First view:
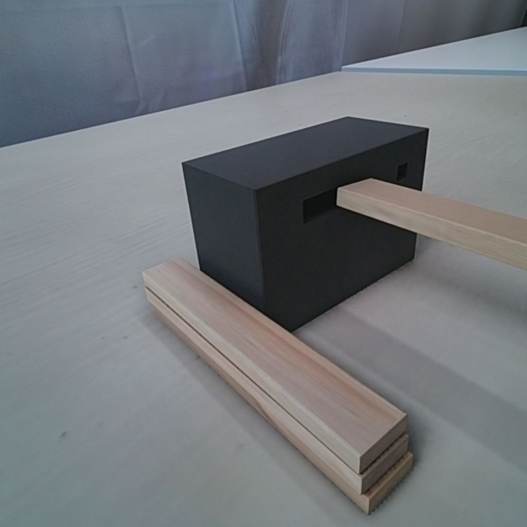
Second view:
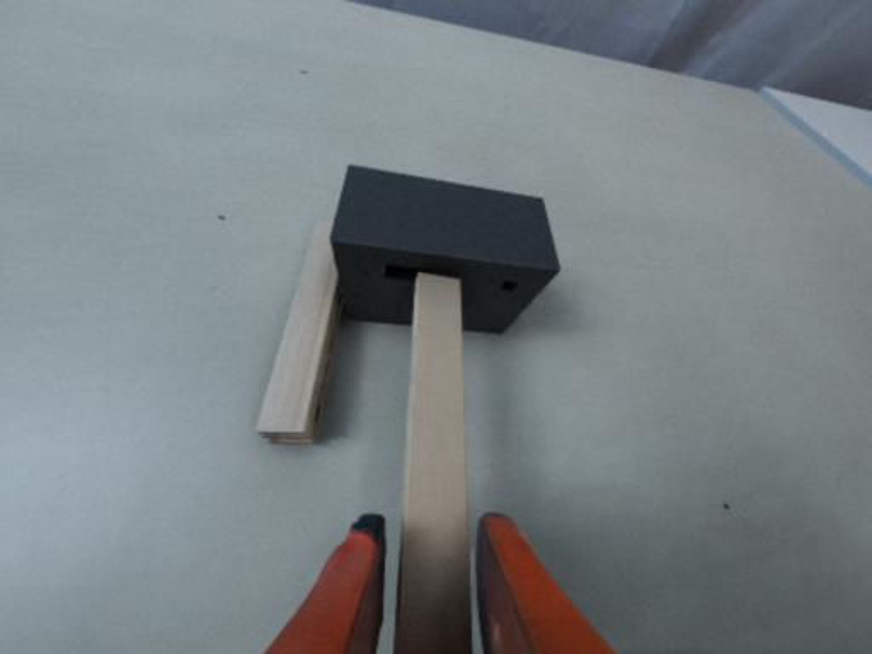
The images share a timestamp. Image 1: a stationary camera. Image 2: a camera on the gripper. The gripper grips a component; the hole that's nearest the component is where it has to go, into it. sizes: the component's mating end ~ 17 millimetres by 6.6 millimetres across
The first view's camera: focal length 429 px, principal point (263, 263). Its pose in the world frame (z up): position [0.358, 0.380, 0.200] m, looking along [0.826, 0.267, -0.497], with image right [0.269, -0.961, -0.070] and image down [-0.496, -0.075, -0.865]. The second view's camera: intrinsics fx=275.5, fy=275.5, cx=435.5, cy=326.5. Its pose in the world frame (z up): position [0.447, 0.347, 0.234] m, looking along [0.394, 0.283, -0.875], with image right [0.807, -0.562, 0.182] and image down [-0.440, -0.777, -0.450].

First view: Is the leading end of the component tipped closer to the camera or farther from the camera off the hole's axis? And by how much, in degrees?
farther, 0.4°
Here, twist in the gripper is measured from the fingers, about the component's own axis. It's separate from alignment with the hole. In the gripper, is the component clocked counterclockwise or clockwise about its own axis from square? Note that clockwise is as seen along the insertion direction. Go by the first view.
clockwise
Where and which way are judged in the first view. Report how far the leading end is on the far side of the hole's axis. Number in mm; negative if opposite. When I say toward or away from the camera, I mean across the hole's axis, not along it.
9.6
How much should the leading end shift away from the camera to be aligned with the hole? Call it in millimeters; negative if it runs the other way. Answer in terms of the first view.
-9.6
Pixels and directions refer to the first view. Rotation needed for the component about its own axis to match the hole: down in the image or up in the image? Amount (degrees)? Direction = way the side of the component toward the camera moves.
down, 4.2°
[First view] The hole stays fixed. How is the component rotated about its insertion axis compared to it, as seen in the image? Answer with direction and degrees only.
clockwise 4.2 degrees
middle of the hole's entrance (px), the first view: (323, 204)
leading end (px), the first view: (353, 191)
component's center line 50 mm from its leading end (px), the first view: (502, 235)
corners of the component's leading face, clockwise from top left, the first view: (337, 187), (370, 177), (369, 195), (335, 205)
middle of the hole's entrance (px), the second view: (407, 273)
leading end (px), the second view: (437, 279)
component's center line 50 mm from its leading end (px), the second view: (436, 409)
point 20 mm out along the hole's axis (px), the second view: (404, 317)
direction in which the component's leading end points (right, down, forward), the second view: [0.02, -0.89, 0.46]
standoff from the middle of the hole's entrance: 2.6 mm
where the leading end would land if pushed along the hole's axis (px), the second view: (438, 274)
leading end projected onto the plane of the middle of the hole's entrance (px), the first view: (348, 189)
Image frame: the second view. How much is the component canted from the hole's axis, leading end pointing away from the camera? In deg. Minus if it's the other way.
0.2
